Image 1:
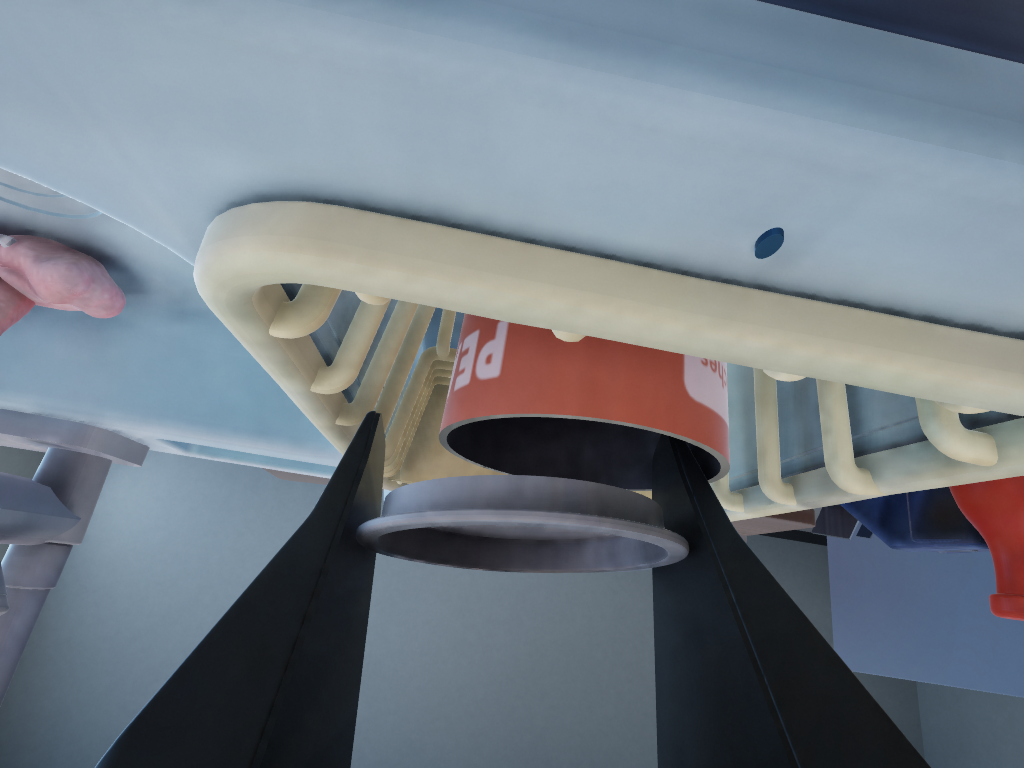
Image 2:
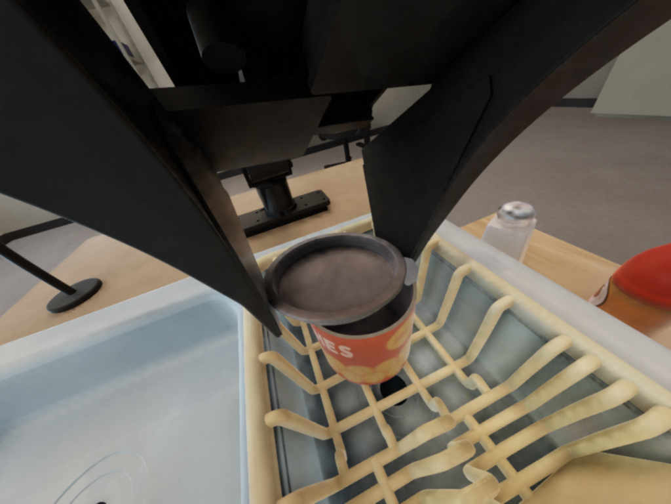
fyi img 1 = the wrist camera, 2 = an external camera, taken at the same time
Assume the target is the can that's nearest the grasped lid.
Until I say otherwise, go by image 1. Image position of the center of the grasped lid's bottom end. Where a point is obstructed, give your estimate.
(522, 512)
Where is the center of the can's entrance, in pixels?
(578, 458)
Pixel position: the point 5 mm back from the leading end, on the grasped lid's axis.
(521, 536)
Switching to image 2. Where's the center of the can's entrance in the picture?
(356, 285)
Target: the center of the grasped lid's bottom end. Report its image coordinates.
(335, 277)
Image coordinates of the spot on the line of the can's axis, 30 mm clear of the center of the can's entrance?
(349, 242)
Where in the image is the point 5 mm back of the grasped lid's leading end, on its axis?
(334, 269)
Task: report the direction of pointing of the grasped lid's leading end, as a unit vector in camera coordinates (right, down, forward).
[0.13, 0.84, 0.53]
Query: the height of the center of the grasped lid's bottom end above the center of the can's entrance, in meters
0.0133
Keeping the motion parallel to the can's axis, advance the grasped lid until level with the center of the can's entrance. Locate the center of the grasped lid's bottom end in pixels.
(339, 294)
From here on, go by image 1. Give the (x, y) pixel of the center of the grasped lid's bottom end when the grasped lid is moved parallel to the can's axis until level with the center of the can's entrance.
(530, 452)
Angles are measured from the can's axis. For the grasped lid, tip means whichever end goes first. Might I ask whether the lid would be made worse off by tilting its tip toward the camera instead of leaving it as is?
No
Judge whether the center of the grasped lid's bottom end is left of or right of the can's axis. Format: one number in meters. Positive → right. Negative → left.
-0.0107
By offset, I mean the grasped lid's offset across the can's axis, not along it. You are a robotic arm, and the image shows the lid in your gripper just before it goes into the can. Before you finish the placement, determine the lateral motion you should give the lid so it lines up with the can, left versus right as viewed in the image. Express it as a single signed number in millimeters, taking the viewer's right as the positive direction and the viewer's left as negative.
+10.7 mm
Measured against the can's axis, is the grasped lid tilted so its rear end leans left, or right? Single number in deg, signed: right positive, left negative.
+6
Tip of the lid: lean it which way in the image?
Right
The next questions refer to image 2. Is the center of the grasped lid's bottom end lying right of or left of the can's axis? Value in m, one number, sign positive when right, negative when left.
-0.0099
